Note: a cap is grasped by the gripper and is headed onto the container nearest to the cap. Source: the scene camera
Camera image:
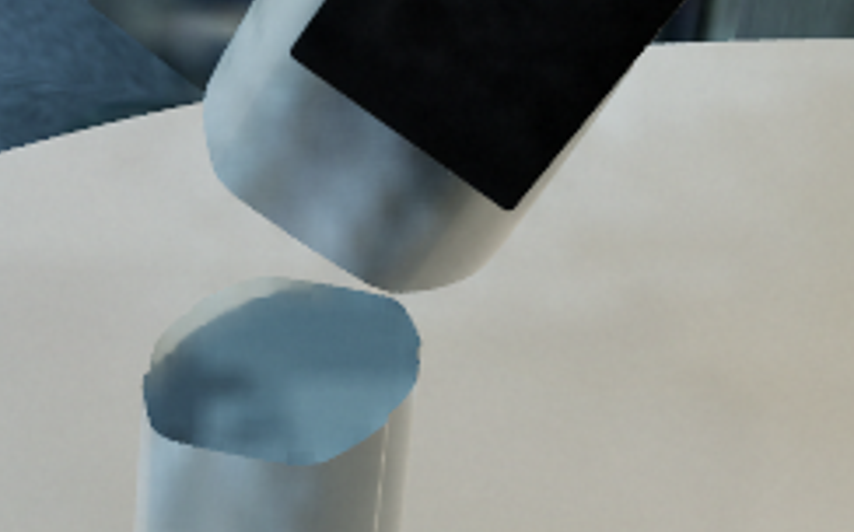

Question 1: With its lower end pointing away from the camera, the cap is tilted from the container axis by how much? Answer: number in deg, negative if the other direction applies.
3

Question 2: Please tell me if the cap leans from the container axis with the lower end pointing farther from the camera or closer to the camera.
farther

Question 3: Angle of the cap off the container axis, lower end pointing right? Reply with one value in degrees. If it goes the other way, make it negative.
-26
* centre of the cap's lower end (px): (358, 158)
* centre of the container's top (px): (286, 358)
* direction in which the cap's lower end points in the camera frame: [-0.48, 0.72, 0.49]
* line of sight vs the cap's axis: 68°
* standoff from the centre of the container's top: 20.9 mm
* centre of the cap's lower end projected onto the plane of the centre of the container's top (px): (338, 361)
